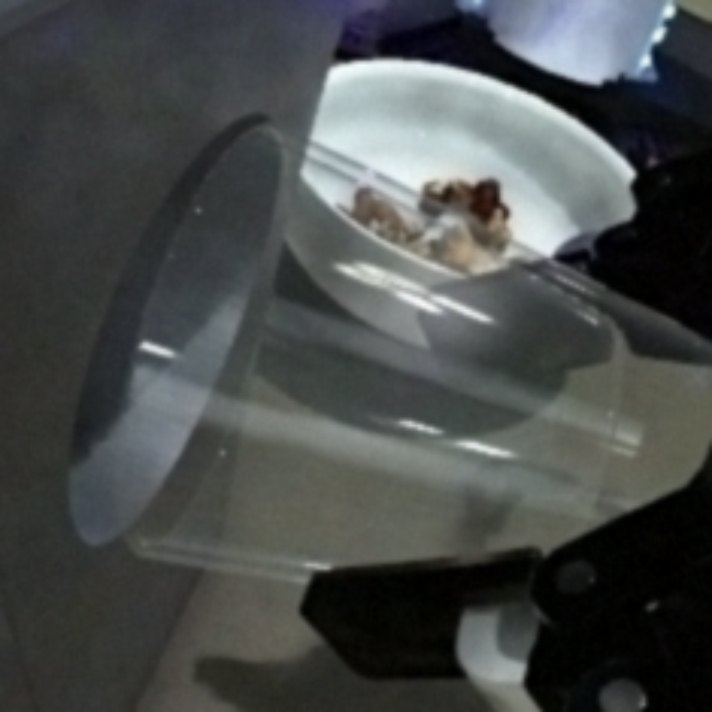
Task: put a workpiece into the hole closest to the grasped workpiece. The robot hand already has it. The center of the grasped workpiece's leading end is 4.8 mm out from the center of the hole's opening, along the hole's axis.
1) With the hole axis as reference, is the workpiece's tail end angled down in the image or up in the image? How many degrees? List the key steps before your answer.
Leading end at (211,340)
50 mm back along its center line: (491,427)
If it were straight, that would be at (482,452)
The difference has a component of 25.6 px up in the image
At about 5.91 px/mm, that's 25.6 / 5.91 = 4.3 mm
Its tail end leans asin(4.3 / 50) = 5° that way, so its leading end points down in the image
=> up, 5°

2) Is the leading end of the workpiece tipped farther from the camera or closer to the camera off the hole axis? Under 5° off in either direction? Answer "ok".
ok
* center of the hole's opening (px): (184,332)
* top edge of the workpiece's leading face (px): (283,135)
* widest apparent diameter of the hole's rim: 463 px
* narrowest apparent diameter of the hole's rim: 128 px
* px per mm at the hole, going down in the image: 5.9
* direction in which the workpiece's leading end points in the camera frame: [-0.95, -0.29, -0.12]
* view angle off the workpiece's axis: 75°
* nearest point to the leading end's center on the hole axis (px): (209,343)
